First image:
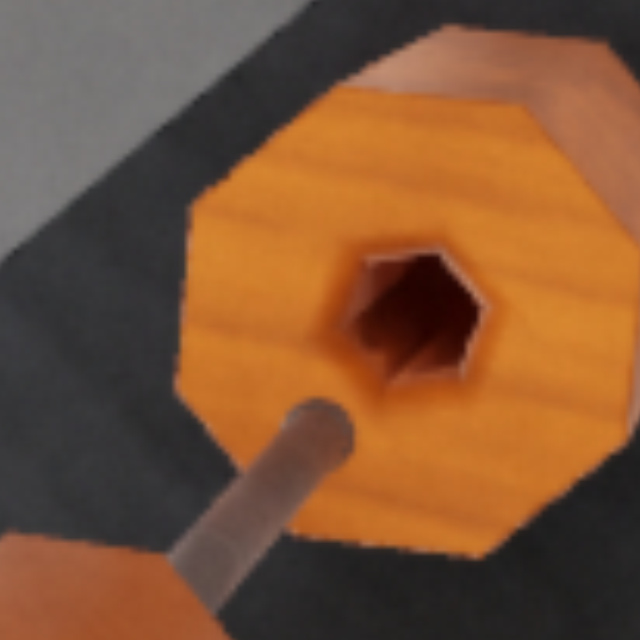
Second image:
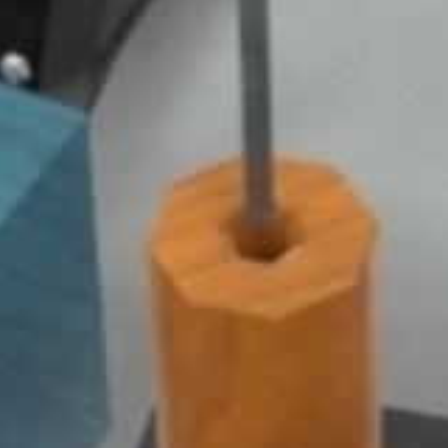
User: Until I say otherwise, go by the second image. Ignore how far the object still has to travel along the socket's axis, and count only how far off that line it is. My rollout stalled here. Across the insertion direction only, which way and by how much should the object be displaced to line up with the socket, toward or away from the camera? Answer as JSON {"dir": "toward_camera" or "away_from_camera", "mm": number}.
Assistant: {"dir": "away_from_camera", "mm": 5.1}
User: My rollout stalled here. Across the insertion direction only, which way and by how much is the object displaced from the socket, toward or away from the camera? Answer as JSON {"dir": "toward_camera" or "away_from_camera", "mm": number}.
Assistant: {"dir": "toward_camera", "mm": 5.1}
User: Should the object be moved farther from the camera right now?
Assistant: Yes
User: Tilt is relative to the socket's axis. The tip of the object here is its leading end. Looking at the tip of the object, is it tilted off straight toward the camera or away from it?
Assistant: Away
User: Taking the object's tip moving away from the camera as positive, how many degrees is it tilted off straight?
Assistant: 5°
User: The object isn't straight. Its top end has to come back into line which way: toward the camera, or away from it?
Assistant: away
